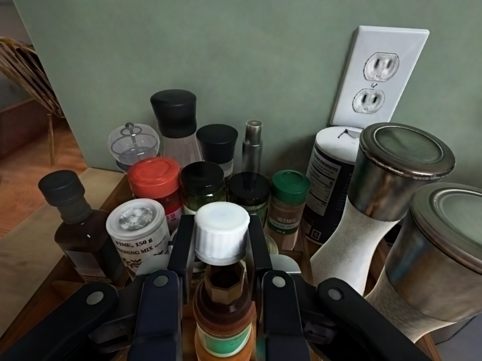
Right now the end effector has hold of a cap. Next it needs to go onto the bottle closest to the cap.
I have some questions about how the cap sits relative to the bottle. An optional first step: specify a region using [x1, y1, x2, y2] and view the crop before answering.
[160, 200, 280, 320]
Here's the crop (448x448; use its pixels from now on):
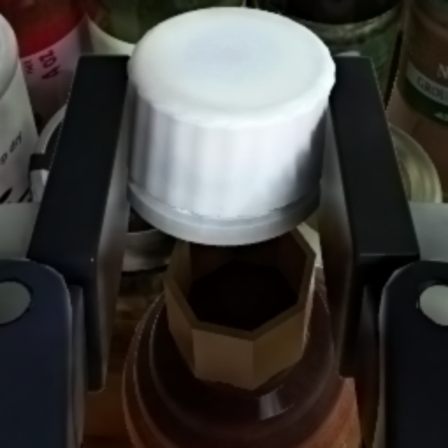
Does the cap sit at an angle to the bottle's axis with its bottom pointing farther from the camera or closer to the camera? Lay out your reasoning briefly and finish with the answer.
Bottom at (226, 167)
10 mm back along its center line: (229, 111)
If it were straight, that would be at (225, 123)
The difference has a component of 12.6 px farther from the camera
At about 5.74 px/mm, that's 12.6 / 5.74 = 2.2 mm
Its tail end leans asin(2.2 / 10) = 13° that way, so its bottom points closer to the camera
Final answer: Closer
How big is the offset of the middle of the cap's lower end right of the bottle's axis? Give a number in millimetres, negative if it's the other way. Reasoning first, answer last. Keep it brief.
Bottom at (226, 167), bottle at (240, 265)
Gap along the axis ≈ 25.1 mm
Pushed straight on, it lands at (229, 262)
Its miss has a component of 11.2 px left
Scale that way ≈ 6.23 px/mm
Offset = 11.2 / 6.23 = 1.8 mm
Final answer: -1.8
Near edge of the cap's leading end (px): (229, 247)
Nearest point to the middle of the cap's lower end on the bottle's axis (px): (239, 171)
